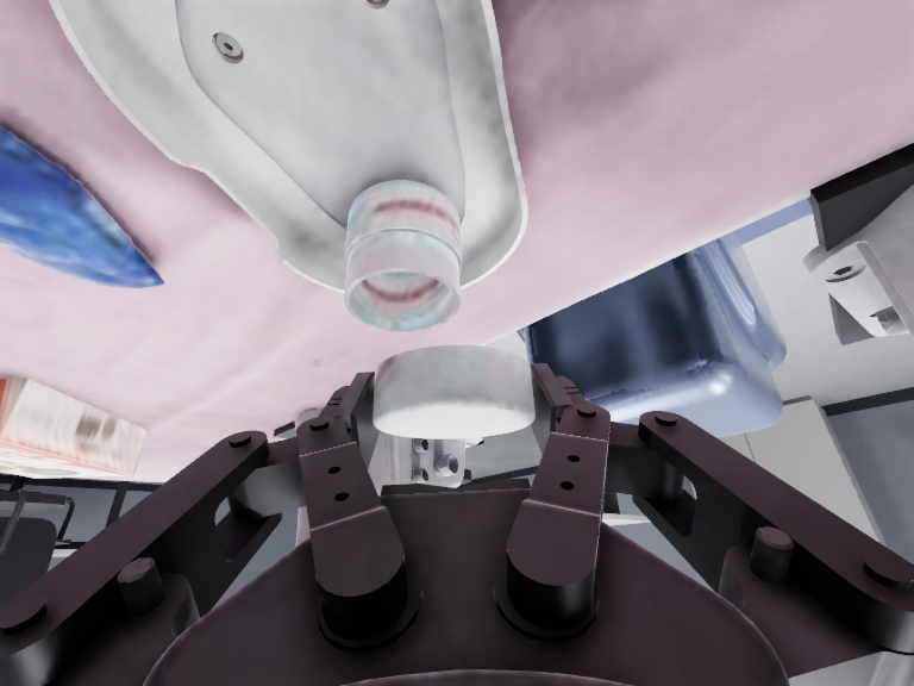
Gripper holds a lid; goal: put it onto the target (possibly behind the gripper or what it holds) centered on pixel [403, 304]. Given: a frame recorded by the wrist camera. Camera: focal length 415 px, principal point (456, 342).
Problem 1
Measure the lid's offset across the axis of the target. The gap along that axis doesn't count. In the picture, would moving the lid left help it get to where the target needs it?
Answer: Yes

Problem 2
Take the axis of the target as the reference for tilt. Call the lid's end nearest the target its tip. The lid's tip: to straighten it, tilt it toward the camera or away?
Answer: Away, by 5°.

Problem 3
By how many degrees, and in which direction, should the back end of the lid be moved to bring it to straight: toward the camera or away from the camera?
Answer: 5°, toward the camera
